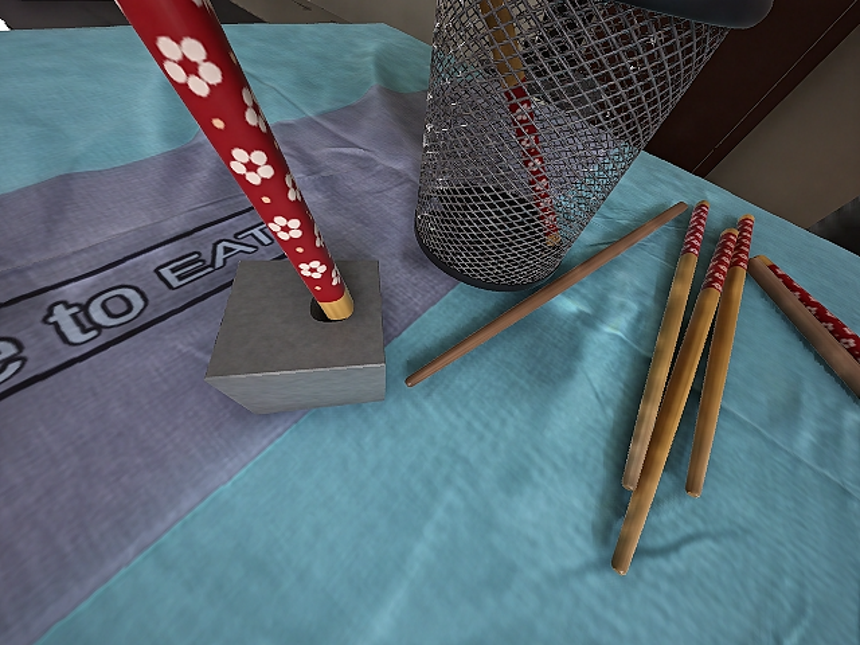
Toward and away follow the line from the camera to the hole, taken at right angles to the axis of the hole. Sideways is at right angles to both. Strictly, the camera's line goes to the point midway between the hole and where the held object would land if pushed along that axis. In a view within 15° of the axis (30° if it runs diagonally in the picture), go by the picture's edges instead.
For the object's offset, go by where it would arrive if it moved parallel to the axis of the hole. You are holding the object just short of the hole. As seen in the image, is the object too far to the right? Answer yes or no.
Yes
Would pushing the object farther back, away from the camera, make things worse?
No
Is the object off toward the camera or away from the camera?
toward the camera
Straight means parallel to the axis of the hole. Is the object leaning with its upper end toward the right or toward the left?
Its upper end is leaning toward the left.
